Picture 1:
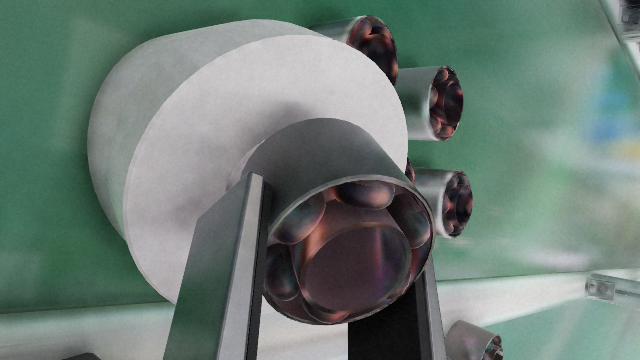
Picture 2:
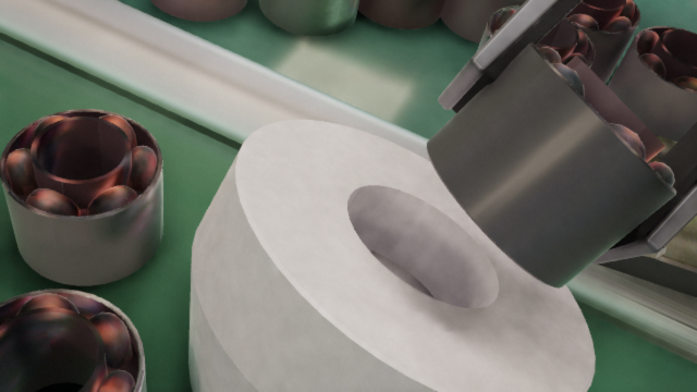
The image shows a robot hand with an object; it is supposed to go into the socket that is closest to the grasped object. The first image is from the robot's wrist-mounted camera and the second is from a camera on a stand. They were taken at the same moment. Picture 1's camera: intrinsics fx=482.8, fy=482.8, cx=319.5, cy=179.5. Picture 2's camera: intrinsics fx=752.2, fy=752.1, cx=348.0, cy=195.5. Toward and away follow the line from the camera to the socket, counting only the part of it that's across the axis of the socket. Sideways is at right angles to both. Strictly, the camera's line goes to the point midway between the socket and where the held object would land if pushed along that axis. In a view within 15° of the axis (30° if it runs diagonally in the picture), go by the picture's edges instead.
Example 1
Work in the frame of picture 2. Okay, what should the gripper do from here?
Tilt the object's rear end 11° left and 9° closer to the camera, pivoting on its leading end. Shift the object 9.0 mm left and 10.6 mm farther from the camera. Then slide it straight in.
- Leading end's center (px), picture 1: (314, 188)
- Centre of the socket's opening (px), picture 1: (287, 193)
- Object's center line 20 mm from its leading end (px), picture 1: (335, 228)
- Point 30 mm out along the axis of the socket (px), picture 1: (332, 238)
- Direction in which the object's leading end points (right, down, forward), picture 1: [-0.28, -0.50, 0.82]
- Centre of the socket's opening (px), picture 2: (424, 242)
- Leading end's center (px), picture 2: (494, 212)
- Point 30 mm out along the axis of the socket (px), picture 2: (490, 152)
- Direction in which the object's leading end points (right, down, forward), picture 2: [-0.68, 0.66, 0.32]
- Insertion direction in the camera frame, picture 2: [-0.49, 0.75, 0.45]
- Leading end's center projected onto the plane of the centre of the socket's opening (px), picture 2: (442, 279)
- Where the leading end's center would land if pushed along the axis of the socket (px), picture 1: (281, 158)
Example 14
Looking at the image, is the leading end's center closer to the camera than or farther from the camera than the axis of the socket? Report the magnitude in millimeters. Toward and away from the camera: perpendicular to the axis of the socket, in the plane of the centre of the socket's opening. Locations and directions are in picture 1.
12.0 mm closer
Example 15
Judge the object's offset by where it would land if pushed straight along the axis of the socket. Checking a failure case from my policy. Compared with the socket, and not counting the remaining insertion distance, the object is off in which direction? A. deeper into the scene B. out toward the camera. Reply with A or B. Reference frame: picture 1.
B
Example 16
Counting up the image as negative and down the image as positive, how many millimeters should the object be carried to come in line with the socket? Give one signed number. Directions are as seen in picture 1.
+7.1 mm
